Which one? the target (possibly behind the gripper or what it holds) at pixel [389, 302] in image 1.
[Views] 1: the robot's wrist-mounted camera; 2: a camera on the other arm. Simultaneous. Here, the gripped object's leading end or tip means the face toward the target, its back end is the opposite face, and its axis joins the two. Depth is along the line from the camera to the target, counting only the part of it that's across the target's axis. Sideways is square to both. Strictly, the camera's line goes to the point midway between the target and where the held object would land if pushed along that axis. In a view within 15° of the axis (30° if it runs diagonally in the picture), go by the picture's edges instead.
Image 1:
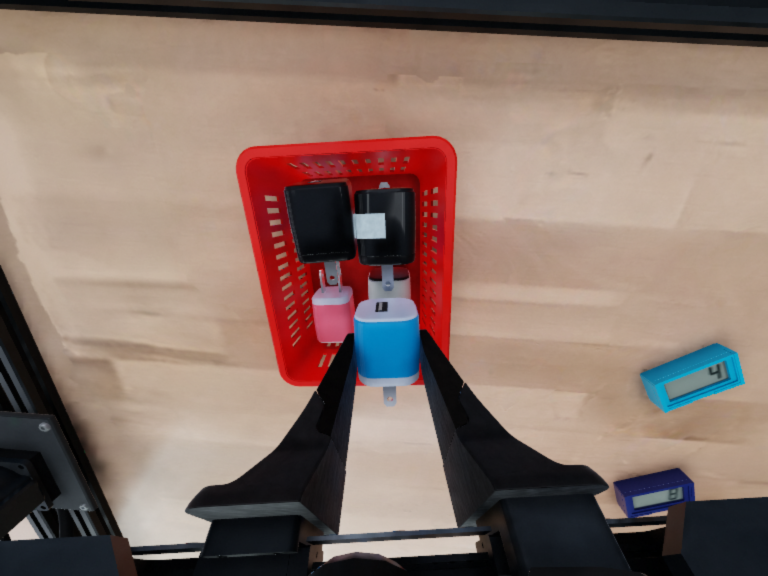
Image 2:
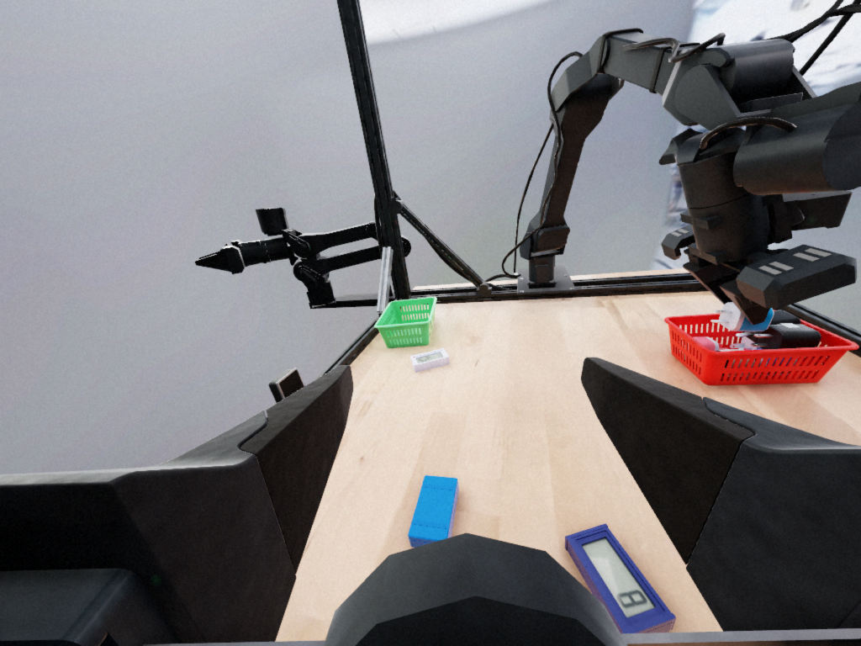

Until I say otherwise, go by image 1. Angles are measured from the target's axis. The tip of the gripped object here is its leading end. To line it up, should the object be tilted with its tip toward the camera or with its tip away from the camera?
Tilt it 3.0° with its tip toward the camera.

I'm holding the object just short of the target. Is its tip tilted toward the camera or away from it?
Away from the camera.
